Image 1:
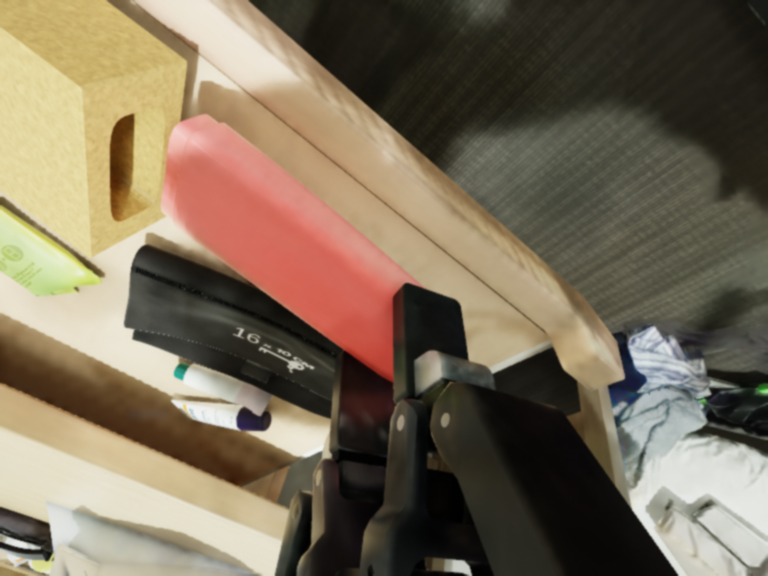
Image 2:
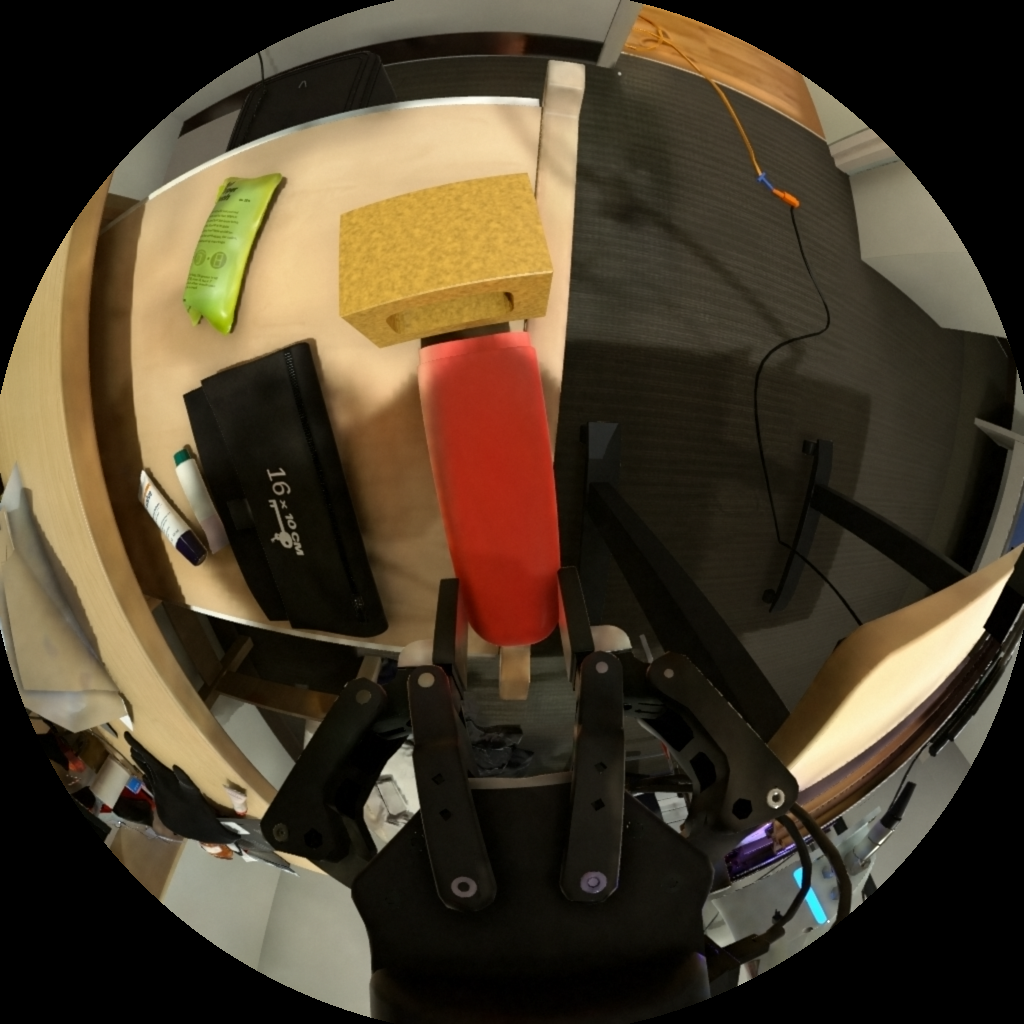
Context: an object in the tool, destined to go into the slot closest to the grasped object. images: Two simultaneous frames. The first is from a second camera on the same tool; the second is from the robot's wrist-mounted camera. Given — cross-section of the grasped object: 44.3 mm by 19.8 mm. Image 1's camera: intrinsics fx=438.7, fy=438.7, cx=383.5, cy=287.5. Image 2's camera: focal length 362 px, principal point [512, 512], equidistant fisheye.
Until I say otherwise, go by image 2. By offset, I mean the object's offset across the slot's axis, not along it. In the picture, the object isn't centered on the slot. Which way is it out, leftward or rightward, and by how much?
Rightward, 7.0 mm
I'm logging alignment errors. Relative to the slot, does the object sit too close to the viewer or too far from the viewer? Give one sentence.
It sits too far from the viewer.
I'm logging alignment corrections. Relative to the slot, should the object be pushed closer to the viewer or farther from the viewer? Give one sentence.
It should be pushed closer to the viewer.
